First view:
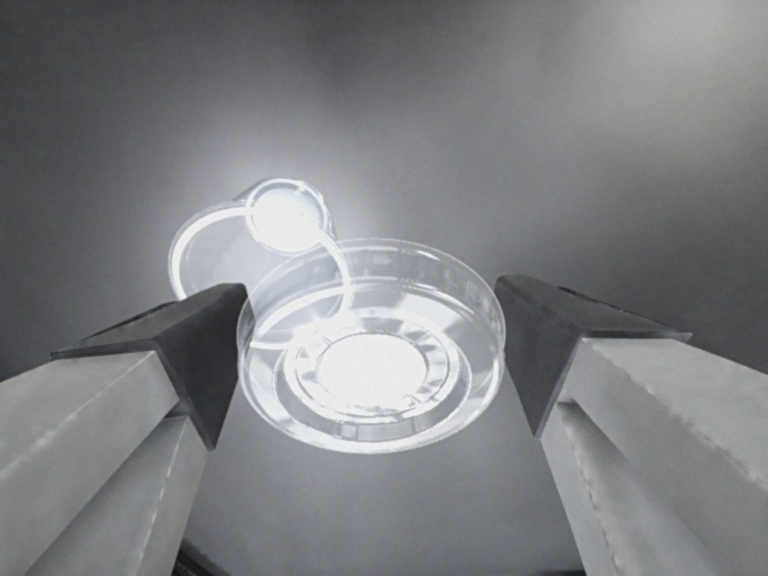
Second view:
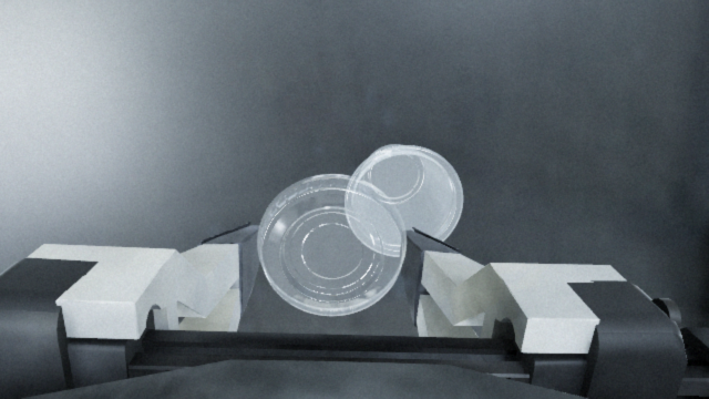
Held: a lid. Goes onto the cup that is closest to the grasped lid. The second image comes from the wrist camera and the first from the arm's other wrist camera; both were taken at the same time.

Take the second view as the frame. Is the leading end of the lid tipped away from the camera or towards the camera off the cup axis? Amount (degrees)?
0 degrees
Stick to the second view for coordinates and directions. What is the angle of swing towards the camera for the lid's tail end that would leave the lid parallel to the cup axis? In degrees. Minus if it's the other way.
0
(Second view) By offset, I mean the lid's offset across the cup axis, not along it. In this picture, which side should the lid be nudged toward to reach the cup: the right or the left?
It should be nudged toward the right.
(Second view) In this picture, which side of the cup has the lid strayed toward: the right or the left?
It has strayed toward the left.
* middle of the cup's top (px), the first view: [263, 287]
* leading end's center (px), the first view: [372, 352]
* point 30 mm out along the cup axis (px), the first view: [229, 390]
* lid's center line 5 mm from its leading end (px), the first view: [372, 374]
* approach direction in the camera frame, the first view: [-0.03, -0.61, 0.79]
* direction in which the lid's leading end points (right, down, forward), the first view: [-0.03, -0.61, 0.79]
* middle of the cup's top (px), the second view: [404, 204]
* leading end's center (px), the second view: [332, 245]
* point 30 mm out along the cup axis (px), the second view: [416, 239]
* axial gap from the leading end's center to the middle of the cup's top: 26.4 mm
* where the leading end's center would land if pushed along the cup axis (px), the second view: [332, 213]
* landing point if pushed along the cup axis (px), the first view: [371, 268]
